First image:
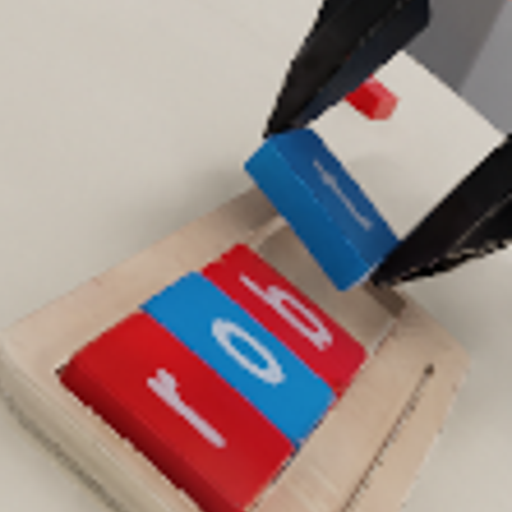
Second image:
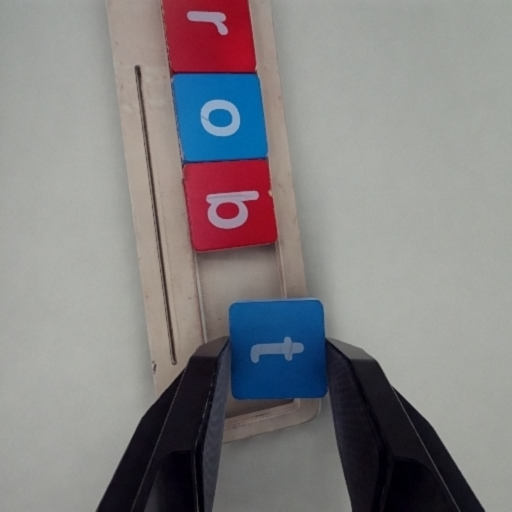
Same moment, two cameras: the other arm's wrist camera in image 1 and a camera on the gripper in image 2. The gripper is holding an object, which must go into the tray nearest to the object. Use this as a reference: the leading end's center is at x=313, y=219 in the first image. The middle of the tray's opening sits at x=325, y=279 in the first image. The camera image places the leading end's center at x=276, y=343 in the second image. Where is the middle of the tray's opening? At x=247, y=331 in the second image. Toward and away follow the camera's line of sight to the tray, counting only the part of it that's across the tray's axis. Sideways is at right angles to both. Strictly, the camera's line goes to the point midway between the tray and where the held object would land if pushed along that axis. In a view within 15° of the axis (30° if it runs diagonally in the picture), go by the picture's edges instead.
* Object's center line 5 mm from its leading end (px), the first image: x=327, y=205
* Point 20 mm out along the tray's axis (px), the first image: x=369, y=204
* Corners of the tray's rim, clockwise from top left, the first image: x=224, y=254, x=295, y=204, x=409, y=302, x=359, y=372
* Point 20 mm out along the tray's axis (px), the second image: x=258, y=346
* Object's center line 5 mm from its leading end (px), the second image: x=277, y=346
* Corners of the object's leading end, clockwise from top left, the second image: x=231, y=300, x=318, y=297, x=323, y=387, x=234, y=389
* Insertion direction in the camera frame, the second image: [-0.20, 0.02, 0.98]
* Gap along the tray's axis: 8 mm
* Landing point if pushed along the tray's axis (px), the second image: x=271, y=337
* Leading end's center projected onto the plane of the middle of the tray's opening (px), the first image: x=296, y=248
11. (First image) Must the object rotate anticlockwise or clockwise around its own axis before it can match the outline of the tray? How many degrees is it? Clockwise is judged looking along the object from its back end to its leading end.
Anticlockwise, 5°
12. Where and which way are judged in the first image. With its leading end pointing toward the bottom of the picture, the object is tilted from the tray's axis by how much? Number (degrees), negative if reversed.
-13
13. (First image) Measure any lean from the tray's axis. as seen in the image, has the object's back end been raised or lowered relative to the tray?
it's been lowered.
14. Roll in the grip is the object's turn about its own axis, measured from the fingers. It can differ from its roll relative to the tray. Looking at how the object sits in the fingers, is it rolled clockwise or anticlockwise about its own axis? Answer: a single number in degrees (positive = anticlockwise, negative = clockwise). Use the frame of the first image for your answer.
4
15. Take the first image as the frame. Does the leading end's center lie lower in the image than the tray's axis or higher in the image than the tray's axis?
Higher
